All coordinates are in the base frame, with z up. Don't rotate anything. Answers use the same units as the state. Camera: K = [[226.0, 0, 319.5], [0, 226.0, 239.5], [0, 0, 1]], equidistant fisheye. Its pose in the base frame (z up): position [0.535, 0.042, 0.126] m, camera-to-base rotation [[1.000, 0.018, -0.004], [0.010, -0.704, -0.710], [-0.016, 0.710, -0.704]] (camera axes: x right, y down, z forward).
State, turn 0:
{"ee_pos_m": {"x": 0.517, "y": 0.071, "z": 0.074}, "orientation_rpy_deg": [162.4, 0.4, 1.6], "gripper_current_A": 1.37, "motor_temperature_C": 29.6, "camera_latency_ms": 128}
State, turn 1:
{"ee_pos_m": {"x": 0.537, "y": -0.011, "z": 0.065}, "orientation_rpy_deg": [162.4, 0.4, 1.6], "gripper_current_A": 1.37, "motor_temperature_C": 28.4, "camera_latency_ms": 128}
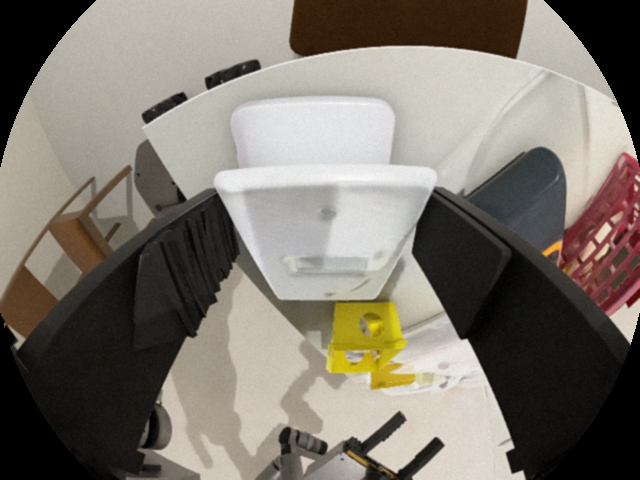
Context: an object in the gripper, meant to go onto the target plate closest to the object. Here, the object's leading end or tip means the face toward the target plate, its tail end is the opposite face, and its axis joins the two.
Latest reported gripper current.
1.37 A
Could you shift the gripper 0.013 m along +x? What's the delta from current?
{"x": 0.013, "y": 0.000, "z": 0.000}
